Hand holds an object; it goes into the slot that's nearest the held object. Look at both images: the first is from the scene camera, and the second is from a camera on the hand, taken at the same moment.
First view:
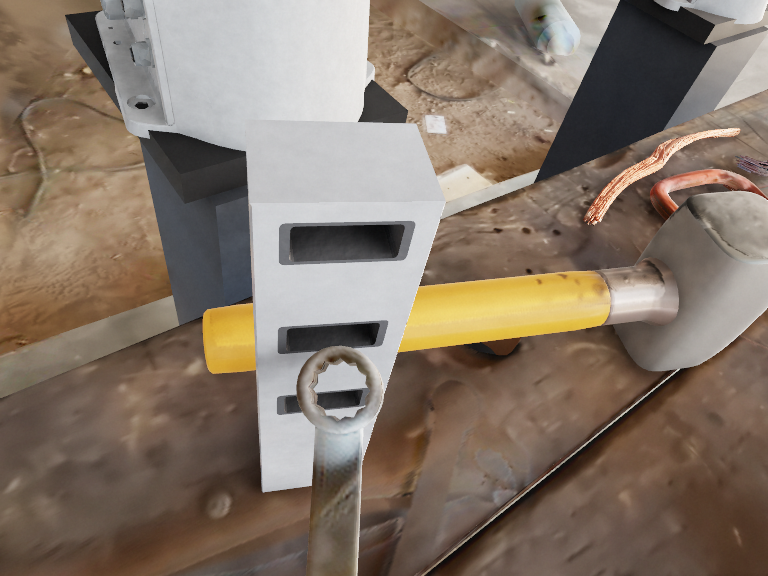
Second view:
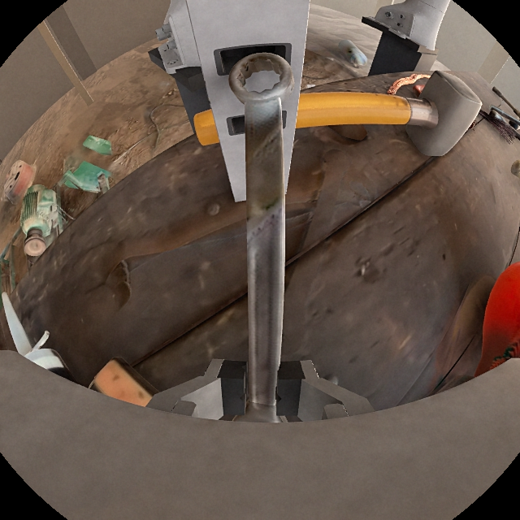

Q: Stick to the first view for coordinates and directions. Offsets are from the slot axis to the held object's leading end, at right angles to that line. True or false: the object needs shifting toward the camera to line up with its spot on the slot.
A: False

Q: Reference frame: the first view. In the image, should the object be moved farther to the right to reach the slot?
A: No

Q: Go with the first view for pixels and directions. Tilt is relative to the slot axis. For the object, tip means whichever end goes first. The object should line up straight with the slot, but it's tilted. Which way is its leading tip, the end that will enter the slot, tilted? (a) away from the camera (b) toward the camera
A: b

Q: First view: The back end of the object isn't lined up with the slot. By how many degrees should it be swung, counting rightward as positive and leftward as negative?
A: +14°

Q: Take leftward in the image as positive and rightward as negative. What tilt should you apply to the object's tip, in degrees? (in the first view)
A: 14°
